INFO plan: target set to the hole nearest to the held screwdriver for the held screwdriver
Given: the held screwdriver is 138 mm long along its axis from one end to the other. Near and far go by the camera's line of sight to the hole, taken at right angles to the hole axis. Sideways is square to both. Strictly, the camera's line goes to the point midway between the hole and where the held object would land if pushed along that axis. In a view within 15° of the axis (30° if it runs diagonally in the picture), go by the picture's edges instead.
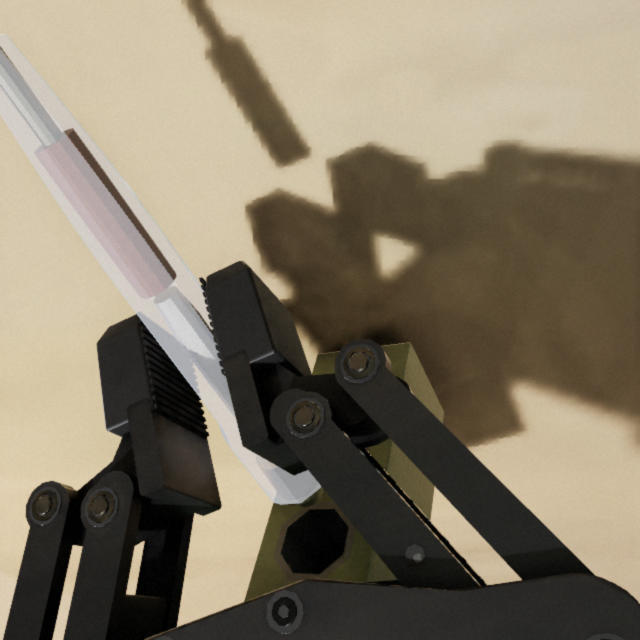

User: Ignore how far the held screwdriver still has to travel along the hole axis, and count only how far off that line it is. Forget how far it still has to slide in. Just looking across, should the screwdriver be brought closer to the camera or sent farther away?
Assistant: closer
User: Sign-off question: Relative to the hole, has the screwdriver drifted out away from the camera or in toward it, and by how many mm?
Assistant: Out away from the camera, 2.8 mm
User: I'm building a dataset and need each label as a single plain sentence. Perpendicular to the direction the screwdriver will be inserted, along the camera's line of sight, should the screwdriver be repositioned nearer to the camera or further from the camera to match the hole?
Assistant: It should be repositioned nearer to the camera.
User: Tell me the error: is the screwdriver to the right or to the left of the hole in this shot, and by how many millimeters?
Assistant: To the right, 4.8 millimeters
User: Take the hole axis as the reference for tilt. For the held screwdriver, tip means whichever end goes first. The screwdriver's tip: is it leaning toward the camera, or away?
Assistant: toward
